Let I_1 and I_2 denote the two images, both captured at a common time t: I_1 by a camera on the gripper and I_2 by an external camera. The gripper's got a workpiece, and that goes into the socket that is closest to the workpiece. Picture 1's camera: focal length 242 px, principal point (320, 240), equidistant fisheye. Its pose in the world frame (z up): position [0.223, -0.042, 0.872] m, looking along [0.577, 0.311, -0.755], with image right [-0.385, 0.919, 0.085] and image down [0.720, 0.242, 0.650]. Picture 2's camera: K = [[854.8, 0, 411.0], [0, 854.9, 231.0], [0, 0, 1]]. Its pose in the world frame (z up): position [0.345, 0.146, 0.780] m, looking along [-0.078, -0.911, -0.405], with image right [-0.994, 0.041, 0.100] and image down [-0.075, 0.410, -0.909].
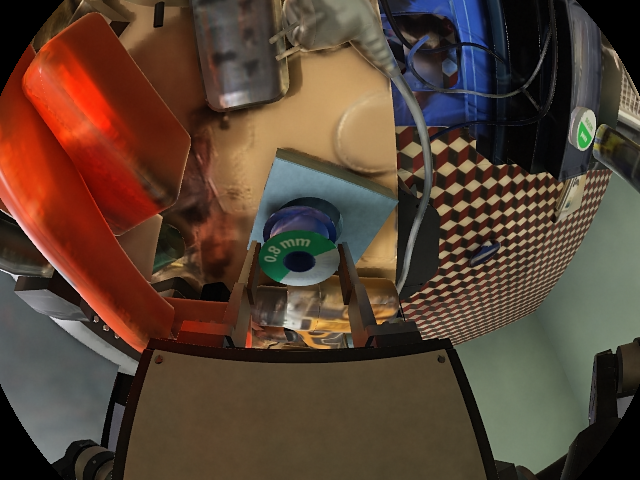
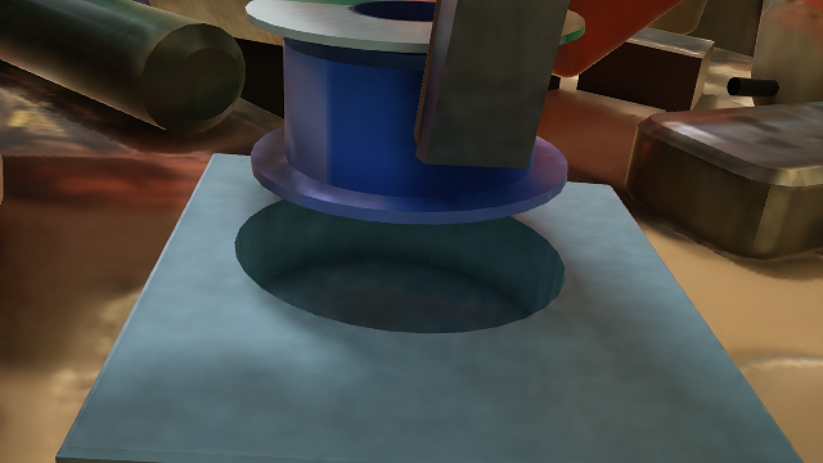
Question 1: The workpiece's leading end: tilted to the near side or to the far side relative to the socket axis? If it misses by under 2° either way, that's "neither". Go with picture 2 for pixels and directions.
neither
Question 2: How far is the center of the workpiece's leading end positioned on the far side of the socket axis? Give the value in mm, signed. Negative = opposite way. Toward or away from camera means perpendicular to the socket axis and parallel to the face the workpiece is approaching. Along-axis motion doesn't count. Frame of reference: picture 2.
+8
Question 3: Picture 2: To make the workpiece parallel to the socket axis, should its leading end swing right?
No
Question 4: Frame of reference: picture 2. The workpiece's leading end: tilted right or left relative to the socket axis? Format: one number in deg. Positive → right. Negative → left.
+3.5
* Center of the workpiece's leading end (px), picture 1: (299, 235)
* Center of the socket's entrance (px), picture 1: (307, 227)
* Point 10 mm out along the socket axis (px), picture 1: (308, 235)
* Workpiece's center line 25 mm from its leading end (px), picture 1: (299, 259)
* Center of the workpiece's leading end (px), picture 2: (409, 163)
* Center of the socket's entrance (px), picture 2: (401, 247)
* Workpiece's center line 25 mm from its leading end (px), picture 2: (415, 23)
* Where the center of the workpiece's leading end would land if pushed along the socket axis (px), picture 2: (402, 230)
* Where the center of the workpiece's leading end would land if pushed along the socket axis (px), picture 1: (299, 225)
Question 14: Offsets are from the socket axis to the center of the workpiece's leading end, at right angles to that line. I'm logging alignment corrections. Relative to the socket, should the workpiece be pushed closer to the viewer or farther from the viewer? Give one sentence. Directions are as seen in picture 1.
It should be pushed farther from the viewer.
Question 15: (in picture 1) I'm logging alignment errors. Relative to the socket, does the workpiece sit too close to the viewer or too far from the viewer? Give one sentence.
It sits too close to the viewer.
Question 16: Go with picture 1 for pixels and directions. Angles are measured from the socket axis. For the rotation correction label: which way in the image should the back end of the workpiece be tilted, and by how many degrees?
Right, 2.0°
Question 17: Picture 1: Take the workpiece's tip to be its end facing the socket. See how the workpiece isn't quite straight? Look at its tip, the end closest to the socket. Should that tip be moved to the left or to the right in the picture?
Left
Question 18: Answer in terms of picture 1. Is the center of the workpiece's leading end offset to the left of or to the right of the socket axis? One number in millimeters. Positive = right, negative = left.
-7
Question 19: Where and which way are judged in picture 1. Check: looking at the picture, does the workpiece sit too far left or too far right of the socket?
Too far left
